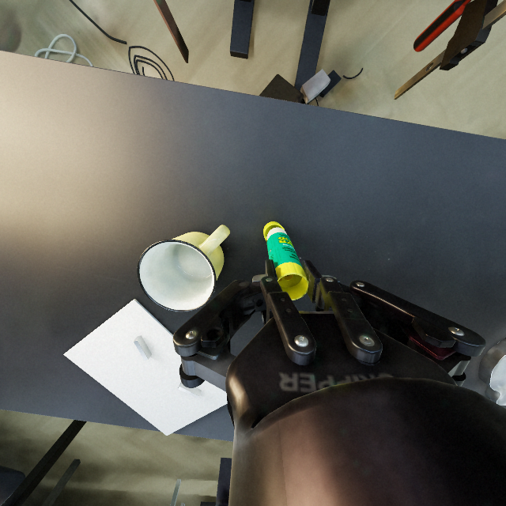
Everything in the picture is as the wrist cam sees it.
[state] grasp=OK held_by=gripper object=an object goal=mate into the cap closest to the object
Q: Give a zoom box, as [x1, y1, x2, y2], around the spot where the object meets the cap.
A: [230, 200, 330, 300]
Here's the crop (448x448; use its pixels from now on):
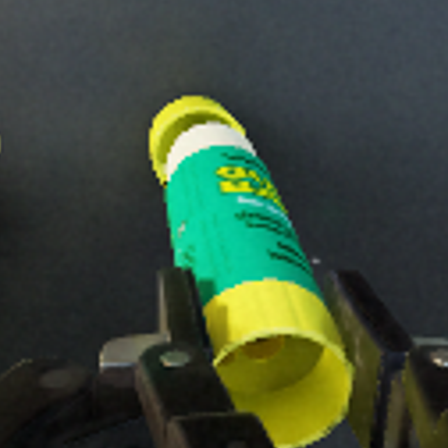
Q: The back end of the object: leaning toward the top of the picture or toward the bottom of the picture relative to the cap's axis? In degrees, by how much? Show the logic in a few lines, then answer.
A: Leading end at (209, 160)
50 mm back along its center line: (231, 238)
If it were straight, that would be at (229, 199)
The difference has a component of 40.9 px toward the bottom of the picture
At about 3.87 px/mm, that's 40.9 / 3.87 = 10.6 mm
Its back end leans asin(10.6 / 50) = 12° that way, so its leading end points toward the top of the picture
Answer: 12° down
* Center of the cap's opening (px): (200, 154)
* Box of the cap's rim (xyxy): [157, 110, 243, 196]
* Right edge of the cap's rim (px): (243, 154)
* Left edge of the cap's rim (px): (156, 154)
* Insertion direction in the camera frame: [0.03, -0.28, 0.96]
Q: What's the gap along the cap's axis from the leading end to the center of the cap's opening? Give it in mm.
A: Hard to tell from nearly end-on: roughly 0 to 19 mm. A side view would settle it.
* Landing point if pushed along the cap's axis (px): (205, 154)
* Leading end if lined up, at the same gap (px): (203, 160)
